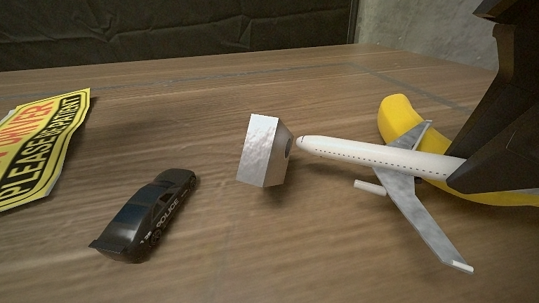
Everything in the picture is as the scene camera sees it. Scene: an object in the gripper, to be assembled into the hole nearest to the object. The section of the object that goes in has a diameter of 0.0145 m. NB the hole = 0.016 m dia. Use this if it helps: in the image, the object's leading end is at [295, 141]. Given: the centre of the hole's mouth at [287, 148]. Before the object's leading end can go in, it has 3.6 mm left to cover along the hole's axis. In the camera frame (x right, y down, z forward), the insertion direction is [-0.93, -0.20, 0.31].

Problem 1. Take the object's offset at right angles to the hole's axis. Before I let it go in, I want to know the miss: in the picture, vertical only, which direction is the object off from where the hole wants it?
Up
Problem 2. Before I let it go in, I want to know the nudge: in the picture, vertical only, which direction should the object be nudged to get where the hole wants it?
Down
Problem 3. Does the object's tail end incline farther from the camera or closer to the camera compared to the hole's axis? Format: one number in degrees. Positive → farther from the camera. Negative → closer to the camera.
-6
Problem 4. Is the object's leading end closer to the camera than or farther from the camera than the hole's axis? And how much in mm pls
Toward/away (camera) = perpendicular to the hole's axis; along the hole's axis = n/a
Can't tell exactly from this view: somewhere between 0.0 mm and 14.0 mm farther. A closer look or another angle would help.
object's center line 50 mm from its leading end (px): [364, 154]
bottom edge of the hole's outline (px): [285, 158]
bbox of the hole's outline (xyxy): [284, 138, 290, 158]
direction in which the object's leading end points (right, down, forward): [-0.89, -0.20, 0.40]
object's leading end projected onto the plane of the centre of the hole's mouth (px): [291, 140]
